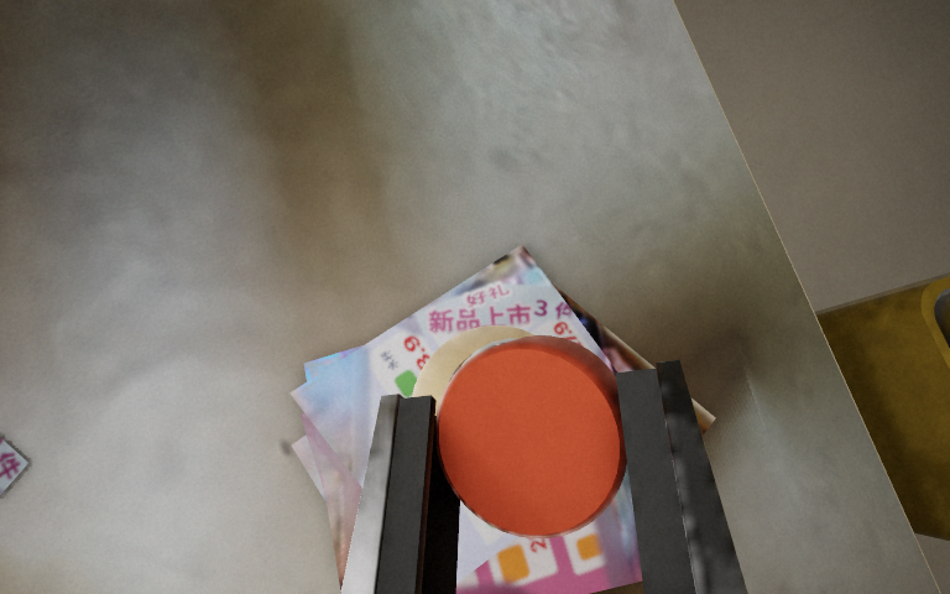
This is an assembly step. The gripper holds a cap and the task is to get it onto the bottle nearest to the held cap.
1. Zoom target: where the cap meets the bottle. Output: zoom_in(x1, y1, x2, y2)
zoom_in(380, 270, 700, 590)
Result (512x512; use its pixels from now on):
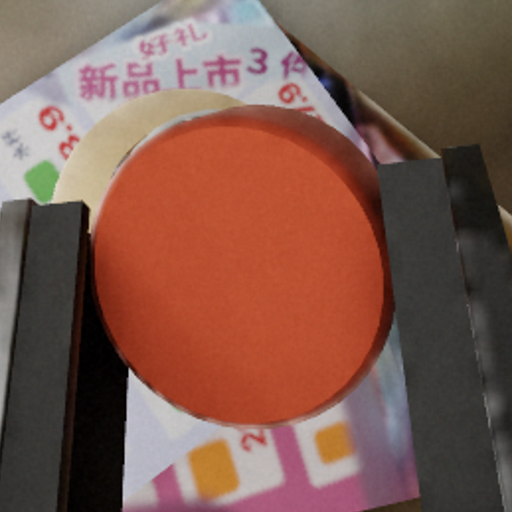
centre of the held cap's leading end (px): (260, 239)
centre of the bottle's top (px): (220, 218)
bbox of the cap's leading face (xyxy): [134, 105, 400, 374]
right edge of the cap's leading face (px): (401, 252)
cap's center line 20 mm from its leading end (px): (231, 274)
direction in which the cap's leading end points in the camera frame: [0.31, 0.00, 0.95]
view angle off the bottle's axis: 9°
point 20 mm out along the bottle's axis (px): (243, 214)
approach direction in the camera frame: [-0.08, 0.23, 0.97]

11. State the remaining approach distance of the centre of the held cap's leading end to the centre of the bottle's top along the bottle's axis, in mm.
Unclear from nearly end-on: about 0 to 15 mm. A look from the side would help.
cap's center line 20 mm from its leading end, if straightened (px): (293, 238)
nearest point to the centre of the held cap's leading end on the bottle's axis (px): (232, 216)
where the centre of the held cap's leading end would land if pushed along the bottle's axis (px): (246, 239)

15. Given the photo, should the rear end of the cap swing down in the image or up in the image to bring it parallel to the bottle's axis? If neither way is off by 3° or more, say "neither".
up

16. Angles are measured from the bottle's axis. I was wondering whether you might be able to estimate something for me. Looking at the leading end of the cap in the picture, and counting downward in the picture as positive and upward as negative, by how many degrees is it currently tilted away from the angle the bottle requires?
-13°

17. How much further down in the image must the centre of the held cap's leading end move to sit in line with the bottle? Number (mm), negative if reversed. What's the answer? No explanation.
-3

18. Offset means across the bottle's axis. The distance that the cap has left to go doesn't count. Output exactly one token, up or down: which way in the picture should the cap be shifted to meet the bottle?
up

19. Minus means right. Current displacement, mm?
-4 mm

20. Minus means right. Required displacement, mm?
4 mm

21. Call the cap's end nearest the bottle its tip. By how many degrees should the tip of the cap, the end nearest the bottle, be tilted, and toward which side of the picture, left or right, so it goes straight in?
23° to the left
